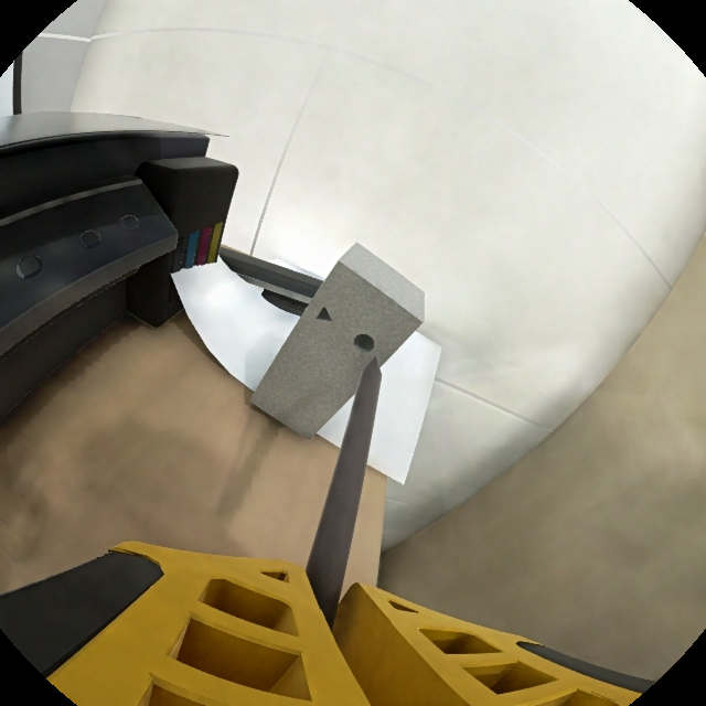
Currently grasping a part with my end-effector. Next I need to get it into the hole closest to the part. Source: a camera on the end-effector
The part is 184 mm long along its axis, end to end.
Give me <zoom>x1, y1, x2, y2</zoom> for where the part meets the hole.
<zoom>320, 310, 440, 430</zoom>
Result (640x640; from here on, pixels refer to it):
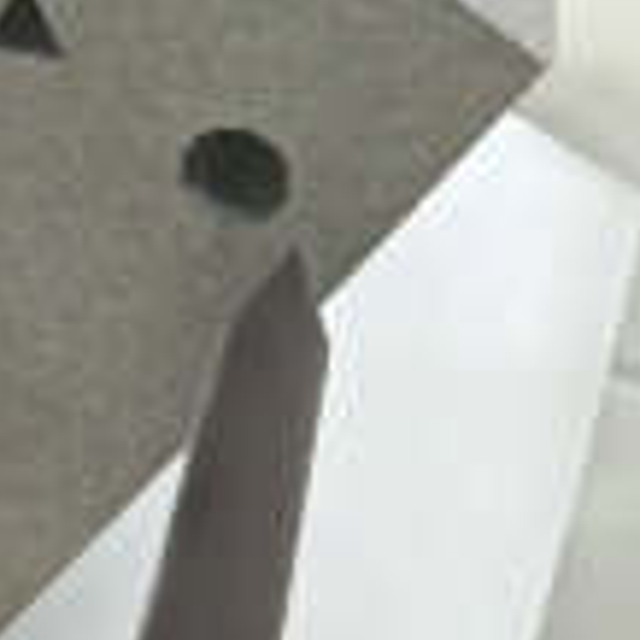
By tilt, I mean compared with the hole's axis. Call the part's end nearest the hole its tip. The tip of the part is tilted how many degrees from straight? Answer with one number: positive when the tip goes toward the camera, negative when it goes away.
-3°
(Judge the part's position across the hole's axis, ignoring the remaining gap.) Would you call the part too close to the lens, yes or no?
Yes
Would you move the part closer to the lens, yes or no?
No
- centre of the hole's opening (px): [233, 177]
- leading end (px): [296, 250]
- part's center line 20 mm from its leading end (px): [265, 392]
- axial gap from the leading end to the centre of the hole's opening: 11.5 mm
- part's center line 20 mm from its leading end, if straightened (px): [253, 401]
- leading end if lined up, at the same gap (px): [207, 247]
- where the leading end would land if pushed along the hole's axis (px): [316, 179]
